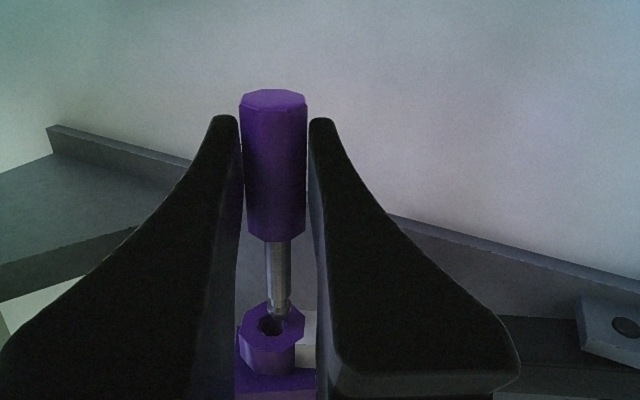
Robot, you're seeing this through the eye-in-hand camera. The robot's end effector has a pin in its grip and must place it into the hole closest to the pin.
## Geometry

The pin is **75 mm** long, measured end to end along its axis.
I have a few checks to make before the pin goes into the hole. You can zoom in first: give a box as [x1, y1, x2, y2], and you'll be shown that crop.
[200, 230, 330, 360]
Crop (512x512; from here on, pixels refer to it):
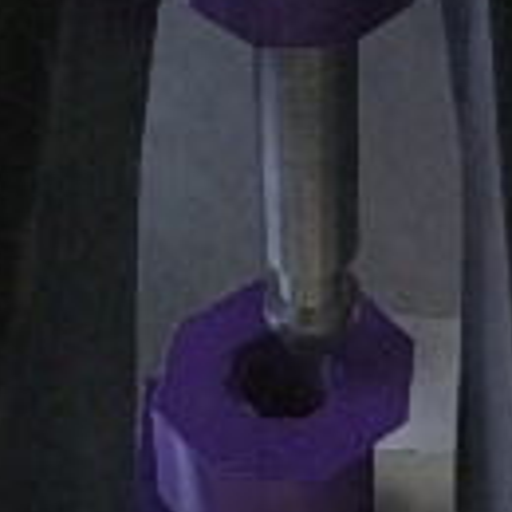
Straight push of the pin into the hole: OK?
Not yet. Tilt the pin's tail end 2° further from the camera, pivoting on its leading end. Move the pin 0.22 cm to the left. Then slide it straight in.
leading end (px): [313, 342]
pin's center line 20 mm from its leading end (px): [308, 167]
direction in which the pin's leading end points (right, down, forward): [-0.03, 0.85, 0.53]
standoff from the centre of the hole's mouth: 0.35 cm
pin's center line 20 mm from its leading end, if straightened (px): [310, 161]
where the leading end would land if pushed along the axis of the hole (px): [314, 371]
